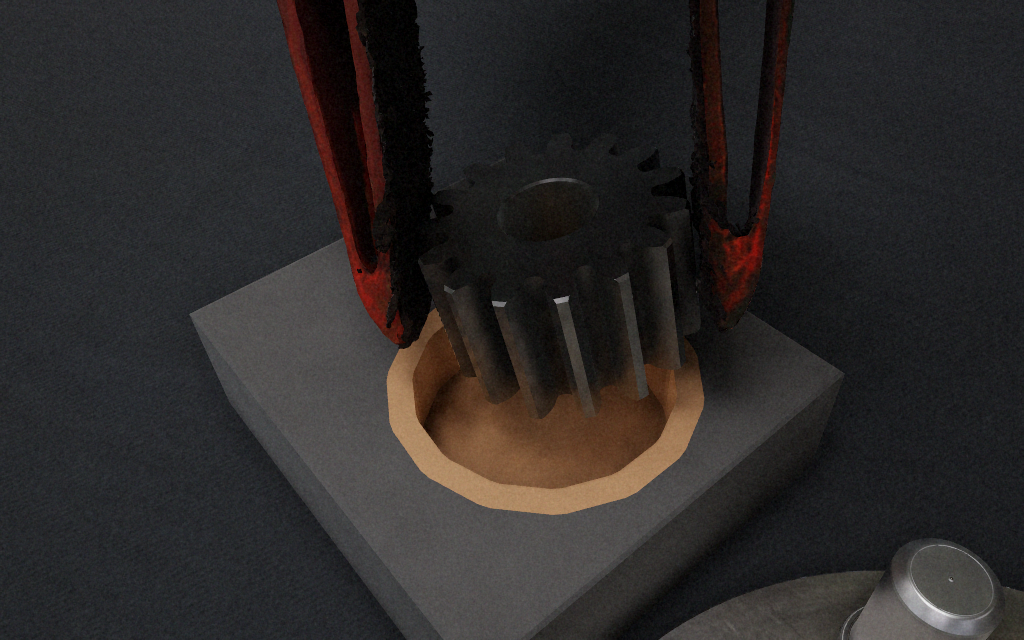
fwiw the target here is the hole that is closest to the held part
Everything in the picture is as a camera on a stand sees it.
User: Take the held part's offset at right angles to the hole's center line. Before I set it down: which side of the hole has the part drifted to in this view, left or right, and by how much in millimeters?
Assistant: Right, 5.7 millimeters
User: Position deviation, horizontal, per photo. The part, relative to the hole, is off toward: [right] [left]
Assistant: Right
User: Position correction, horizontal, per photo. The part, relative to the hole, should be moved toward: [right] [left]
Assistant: Left
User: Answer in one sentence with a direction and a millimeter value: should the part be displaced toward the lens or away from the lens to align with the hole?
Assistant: It should be displaced 3.1 mm toward the lens.
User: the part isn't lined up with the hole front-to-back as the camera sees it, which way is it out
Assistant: back, away from the camera
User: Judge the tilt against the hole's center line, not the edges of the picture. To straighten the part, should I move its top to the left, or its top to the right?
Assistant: Top to the right
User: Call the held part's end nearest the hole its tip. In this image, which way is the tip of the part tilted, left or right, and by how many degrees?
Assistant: Right, 10.2 degrees
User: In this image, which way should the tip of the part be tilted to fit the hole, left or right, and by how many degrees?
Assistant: Left, 10.2 degrees
